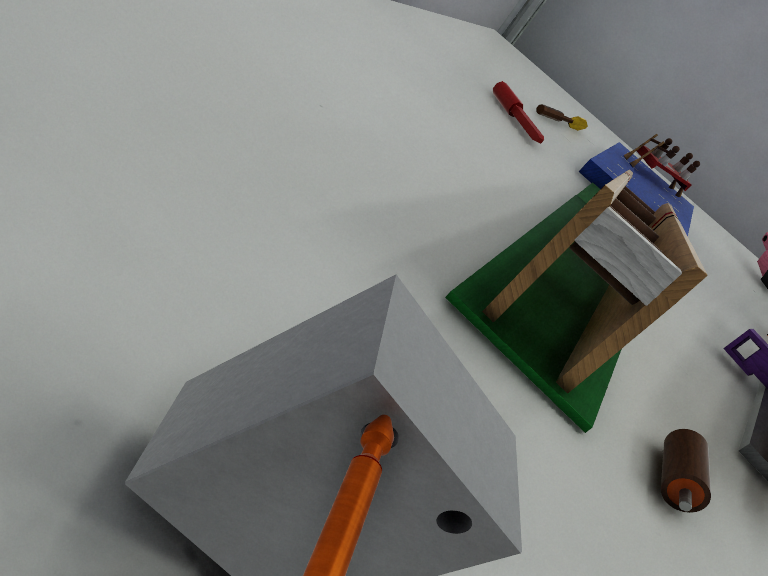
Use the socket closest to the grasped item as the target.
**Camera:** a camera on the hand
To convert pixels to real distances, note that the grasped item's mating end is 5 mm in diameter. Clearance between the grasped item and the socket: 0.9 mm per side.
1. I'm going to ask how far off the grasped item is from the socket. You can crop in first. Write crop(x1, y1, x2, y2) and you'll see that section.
crop(160, 250, 480, 570)
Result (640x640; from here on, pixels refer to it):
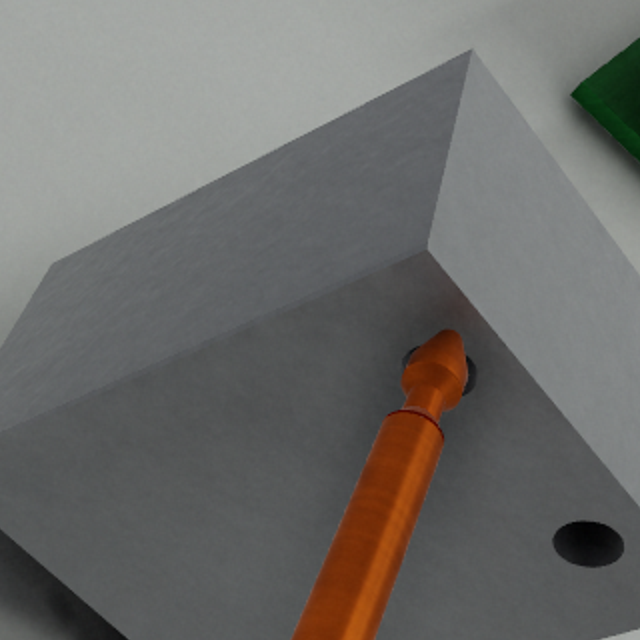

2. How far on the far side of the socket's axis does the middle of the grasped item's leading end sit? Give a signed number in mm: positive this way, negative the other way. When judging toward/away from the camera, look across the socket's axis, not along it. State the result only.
-6

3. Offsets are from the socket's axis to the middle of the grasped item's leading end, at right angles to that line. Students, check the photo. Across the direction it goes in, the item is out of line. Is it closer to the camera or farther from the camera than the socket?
Closer

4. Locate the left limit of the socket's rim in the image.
(400, 364)

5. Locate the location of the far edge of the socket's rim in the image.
(434, 398)

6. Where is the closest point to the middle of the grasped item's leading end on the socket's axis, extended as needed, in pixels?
(436, 386)

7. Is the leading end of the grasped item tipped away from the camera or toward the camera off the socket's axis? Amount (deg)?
Away, 3°

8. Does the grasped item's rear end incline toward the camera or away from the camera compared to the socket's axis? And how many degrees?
Toward, 3°

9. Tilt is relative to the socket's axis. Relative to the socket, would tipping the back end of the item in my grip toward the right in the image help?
Yes

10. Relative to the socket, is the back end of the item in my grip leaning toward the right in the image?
No

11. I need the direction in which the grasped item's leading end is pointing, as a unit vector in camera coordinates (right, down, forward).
[0.25, -0.47, 0.85]

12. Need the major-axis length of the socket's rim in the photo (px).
78 px

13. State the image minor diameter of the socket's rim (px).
55 px

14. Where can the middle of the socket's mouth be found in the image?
(439, 372)

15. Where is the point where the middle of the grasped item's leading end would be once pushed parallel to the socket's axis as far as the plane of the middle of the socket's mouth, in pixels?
(453, 323)

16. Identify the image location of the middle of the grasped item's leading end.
(450, 337)

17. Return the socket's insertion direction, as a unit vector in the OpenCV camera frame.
[0.14, -0.53, 0.84]

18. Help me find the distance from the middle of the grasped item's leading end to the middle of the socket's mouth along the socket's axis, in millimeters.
2 mm
